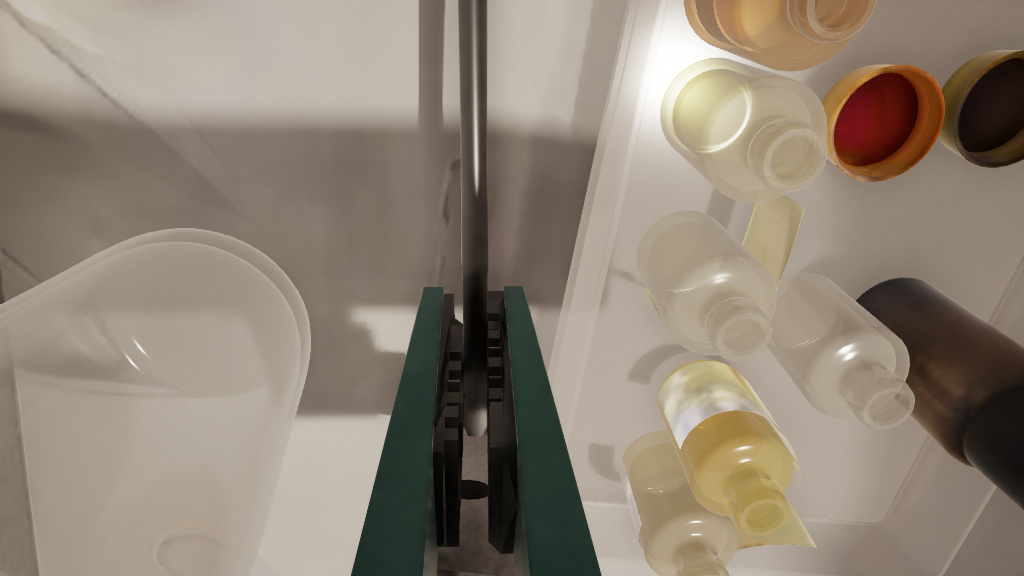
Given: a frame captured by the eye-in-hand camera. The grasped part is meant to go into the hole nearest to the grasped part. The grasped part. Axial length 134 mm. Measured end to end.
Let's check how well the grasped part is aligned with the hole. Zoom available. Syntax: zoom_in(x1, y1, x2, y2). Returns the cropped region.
zoom_in(340, 340, 570, 570)
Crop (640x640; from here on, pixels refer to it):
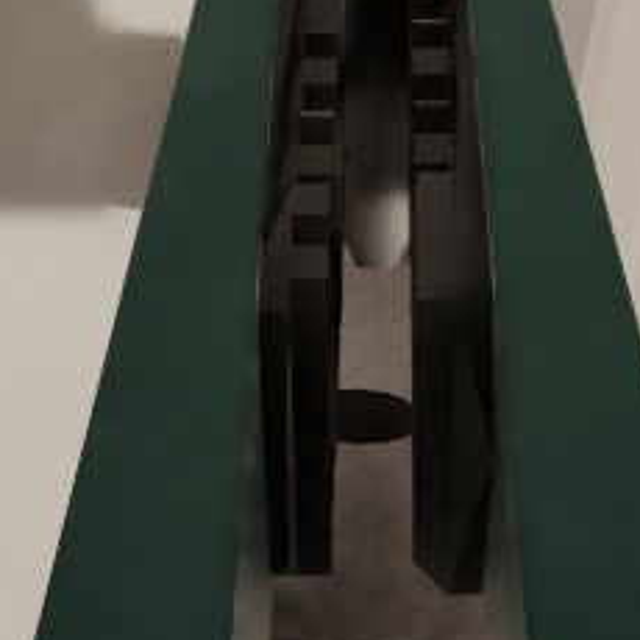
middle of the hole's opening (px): [359, 416]
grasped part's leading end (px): [380, 266]
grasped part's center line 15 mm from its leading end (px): [378, 97]
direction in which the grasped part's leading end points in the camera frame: [-0.01, 0.96, 0.29]
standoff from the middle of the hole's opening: 9.0 mm
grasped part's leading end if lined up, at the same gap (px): [374, 328]
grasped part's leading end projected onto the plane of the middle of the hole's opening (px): [365, 351]
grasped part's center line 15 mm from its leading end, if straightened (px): [406, 112]
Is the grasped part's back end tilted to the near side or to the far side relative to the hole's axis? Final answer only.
far side
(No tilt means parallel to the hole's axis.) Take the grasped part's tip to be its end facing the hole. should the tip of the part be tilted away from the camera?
yes
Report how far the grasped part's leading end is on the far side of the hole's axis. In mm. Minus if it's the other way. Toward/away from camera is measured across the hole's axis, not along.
7.7
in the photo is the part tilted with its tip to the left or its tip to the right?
right
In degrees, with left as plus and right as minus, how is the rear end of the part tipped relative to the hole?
+9°
